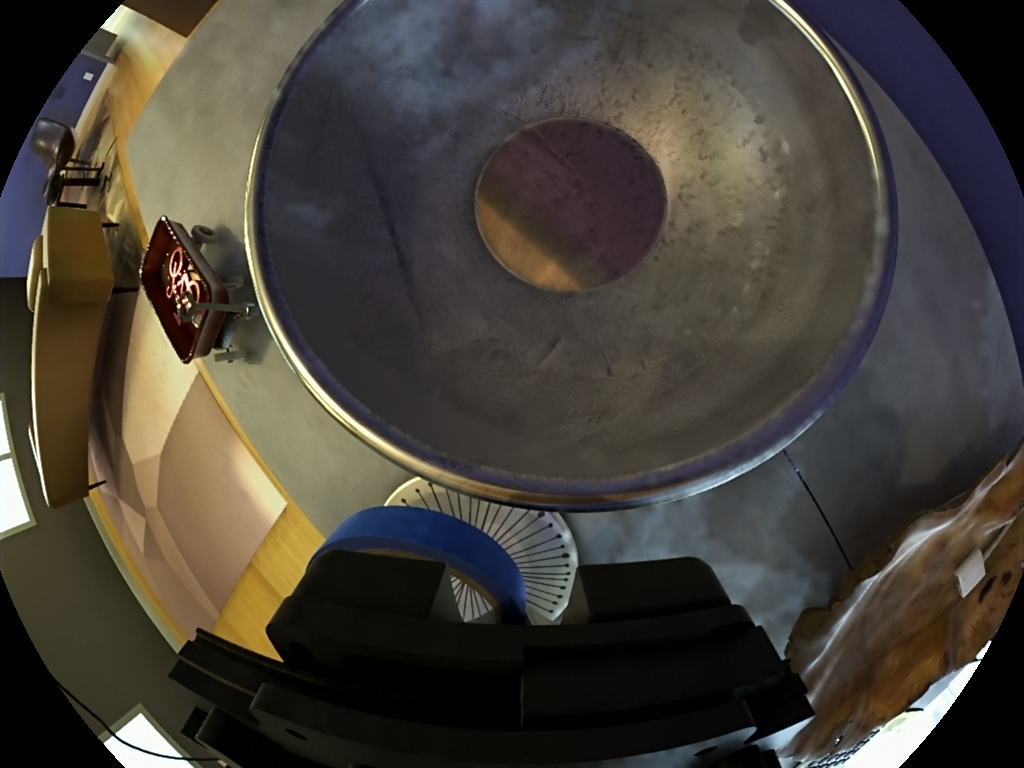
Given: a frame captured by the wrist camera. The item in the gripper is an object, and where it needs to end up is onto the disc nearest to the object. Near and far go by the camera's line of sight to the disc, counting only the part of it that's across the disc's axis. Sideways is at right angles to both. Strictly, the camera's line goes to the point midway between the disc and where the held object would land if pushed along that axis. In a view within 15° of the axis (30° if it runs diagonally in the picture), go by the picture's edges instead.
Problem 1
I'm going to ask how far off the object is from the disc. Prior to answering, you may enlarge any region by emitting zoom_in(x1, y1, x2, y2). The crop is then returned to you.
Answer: zoom_in(290, 330, 690, 730)
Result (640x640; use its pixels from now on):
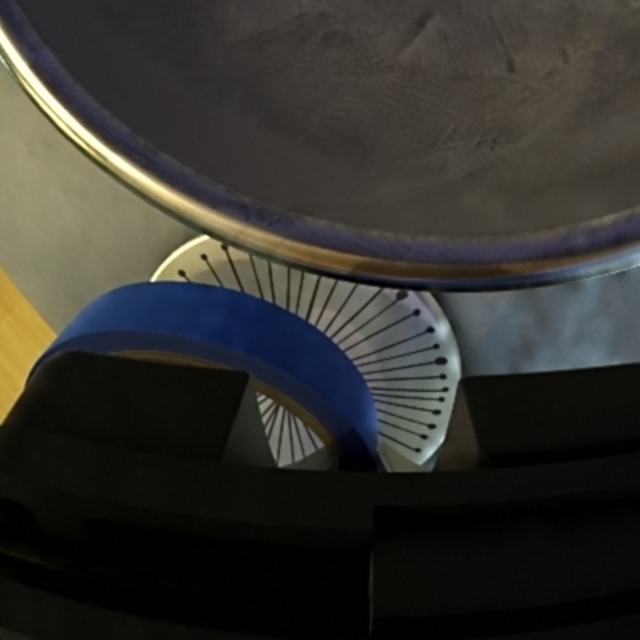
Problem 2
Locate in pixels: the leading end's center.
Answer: (207, 425)
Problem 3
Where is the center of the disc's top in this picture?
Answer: (286, 379)
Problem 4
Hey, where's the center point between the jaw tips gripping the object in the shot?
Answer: (356, 454)
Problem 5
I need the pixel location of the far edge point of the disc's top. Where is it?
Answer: (229, 471)
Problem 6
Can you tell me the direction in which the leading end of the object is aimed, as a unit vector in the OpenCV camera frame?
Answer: [0.02, -0.15, 0.99]
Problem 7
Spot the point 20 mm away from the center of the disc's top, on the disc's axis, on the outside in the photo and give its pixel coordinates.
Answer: (266, 418)
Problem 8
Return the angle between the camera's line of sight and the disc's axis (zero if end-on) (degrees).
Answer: 39
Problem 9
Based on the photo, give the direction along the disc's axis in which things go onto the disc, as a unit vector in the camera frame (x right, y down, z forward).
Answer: [0.19, -0.13, 0.97]
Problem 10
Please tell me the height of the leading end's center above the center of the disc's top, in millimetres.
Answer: 25.0
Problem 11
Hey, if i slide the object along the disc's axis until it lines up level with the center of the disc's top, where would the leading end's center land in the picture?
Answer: (238, 378)
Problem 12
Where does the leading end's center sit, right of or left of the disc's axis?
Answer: left
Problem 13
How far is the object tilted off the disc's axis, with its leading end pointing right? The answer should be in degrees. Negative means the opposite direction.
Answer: -9
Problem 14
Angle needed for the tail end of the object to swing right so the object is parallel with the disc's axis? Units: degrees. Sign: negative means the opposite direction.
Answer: -9
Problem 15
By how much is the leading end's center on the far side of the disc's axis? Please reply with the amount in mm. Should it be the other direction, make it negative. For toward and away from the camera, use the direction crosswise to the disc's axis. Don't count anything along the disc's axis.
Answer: 9.6
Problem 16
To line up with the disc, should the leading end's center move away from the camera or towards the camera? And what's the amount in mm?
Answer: 9.6 mm towards
